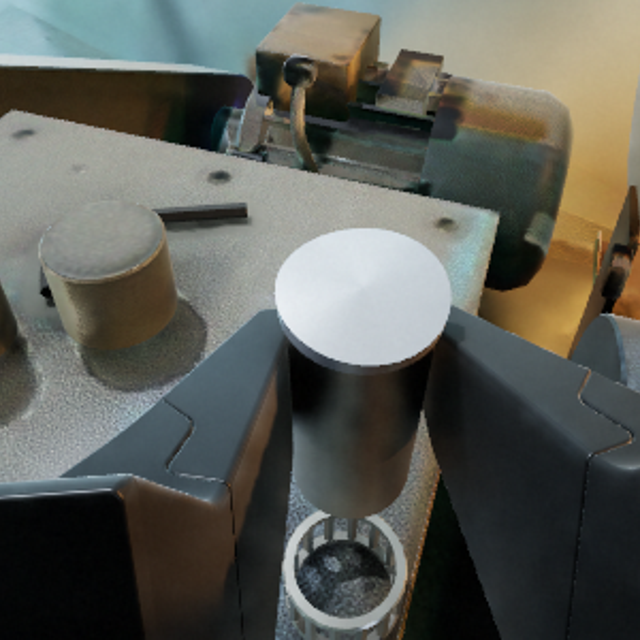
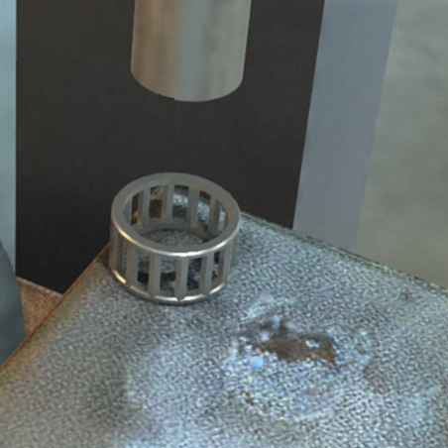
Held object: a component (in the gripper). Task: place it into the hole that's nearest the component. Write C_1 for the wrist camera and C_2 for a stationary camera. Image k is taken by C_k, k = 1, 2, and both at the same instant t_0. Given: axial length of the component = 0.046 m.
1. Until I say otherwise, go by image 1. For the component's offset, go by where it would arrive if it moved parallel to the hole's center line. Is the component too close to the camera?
No.
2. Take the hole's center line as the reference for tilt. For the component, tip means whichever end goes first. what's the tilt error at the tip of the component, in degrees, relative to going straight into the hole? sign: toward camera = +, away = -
-4°
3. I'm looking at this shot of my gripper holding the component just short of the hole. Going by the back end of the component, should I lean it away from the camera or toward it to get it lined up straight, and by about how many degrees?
Away from the camera, 4°
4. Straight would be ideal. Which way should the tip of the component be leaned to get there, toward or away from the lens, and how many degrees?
Toward the lens, 4°
